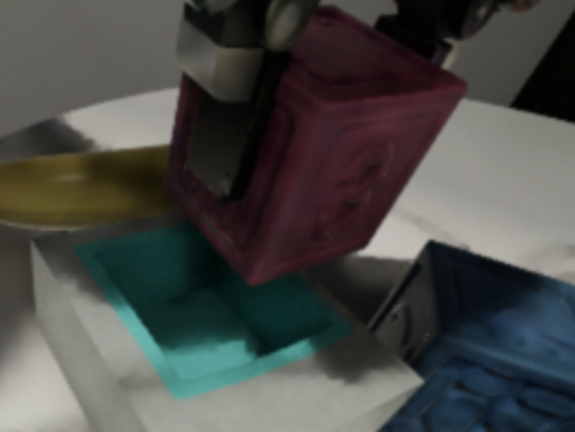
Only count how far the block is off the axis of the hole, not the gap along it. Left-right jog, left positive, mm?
8 mm
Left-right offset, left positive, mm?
-8 mm
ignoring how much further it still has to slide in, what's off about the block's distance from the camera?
it's too far
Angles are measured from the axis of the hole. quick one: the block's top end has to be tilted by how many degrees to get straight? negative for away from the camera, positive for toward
-3.8°
